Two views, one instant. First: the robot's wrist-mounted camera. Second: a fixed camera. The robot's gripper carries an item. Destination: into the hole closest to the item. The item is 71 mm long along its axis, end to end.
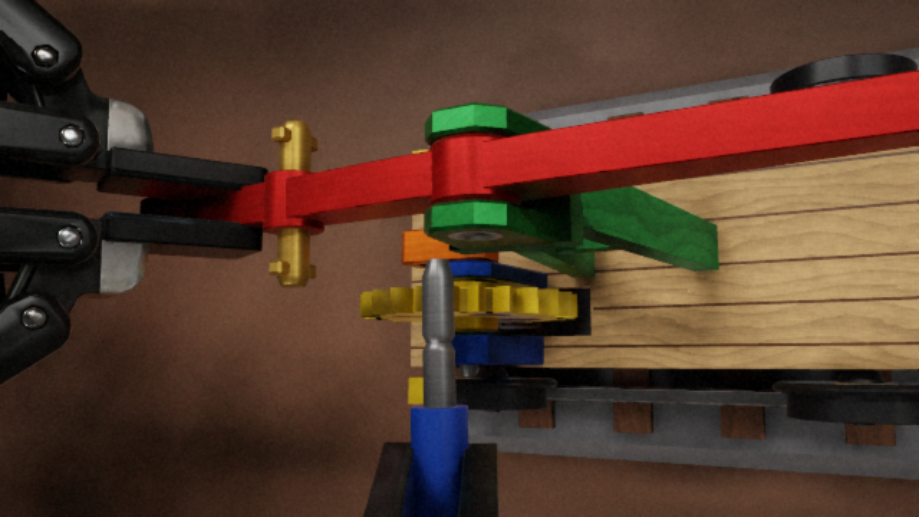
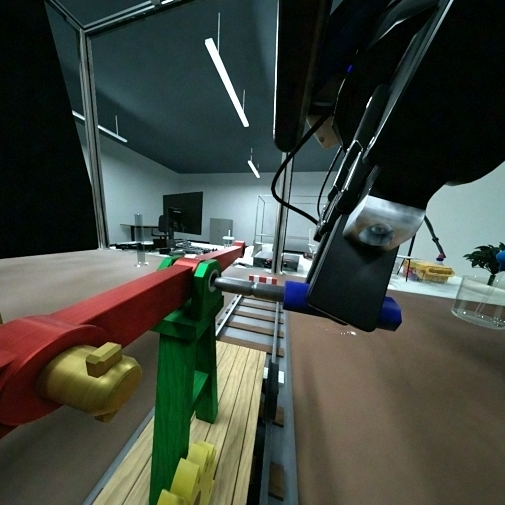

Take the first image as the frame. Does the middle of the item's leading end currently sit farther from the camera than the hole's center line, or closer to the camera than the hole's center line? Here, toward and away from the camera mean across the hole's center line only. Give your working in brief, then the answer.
The first image: leading end at (437, 260), hole at (475, 235)
The second image: leading end at (216, 282), hole at (213, 280)
Let g be the gap along the axis, d the offset away from the first image's camera, and s the offset to the right in the first image
s ≈ -8.2 mm
In the first image it looks 5.3 mm out along the axis: 0.99 g + 0.16 d = 5.3
In the second image it looks 0.8 mm across the axis (down is positive): 0.99 d + 0.11 s = 0.8
Solving: g = 5.1 mm, d = 1.7 mm
Final answer: farther
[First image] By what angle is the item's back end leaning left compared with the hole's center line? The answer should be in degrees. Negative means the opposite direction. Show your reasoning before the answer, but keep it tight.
Leading end at (437, 260)
50 mm back along its center line: (441, 496)
If it were straight, that would be at (436, 497)
The difference has a component of 4.1 px right
At about 4.77 px/mm, that's 4.1 / 4.77 = 0.9 mm
Its back end leans asin(0.9 / 50) = 1° that way, so its leading end points left
Final answer: -1
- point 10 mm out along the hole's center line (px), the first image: (475, 281)
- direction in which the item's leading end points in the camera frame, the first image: [-0.02, -0.99, 0.12]
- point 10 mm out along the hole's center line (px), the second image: (231, 283)
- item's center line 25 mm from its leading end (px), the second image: (269, 292)
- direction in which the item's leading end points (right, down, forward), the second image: [-0.98, -0.13, 0.17]
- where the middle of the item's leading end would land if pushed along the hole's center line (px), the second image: (206, 280)
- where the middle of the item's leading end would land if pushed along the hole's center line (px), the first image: (437, 236)
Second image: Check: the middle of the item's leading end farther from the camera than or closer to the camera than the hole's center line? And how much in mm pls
8.3 mm closer
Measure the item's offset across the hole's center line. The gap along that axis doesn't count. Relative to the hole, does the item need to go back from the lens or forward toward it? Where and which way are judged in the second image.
Back from the lens, 8.3 mm.
